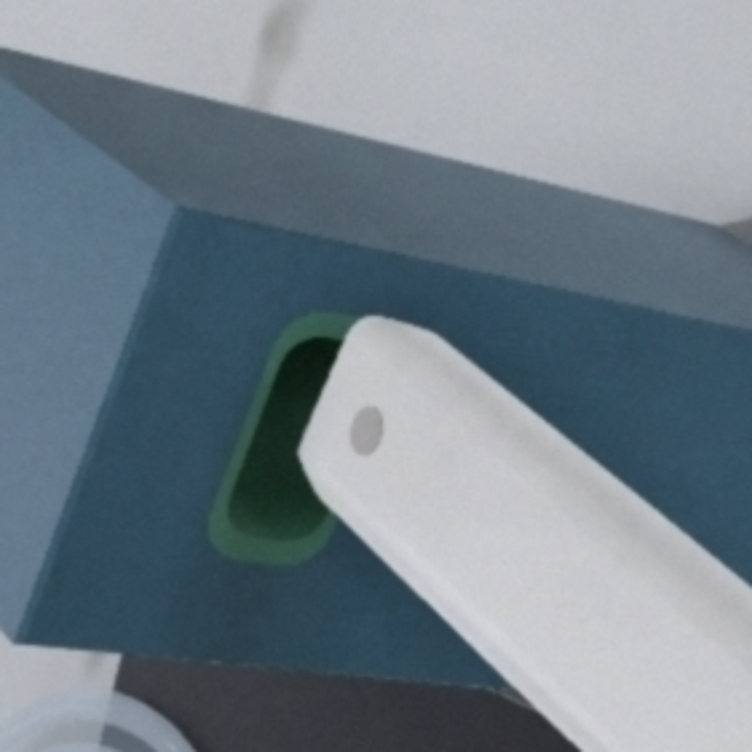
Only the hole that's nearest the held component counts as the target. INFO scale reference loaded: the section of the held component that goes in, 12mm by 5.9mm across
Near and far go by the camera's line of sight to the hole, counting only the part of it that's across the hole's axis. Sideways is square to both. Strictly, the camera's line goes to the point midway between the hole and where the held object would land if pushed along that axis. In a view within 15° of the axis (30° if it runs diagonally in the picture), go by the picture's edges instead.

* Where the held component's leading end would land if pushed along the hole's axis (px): (272, 331)
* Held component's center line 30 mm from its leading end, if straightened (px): (643, 616)
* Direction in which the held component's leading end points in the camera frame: [-0.50, -0.31, 0.81]
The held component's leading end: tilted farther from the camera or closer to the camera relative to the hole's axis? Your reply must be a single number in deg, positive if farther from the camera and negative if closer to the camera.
1
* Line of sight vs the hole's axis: 41°
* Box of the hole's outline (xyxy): [227, 337, 379, 540]
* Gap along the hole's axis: 9.1 mm
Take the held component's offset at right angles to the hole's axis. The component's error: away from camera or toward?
Toward the camera.
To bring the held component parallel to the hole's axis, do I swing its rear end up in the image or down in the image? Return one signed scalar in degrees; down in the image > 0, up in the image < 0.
-2
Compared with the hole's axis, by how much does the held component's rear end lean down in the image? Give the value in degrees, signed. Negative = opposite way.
2
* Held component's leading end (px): (346, 388)
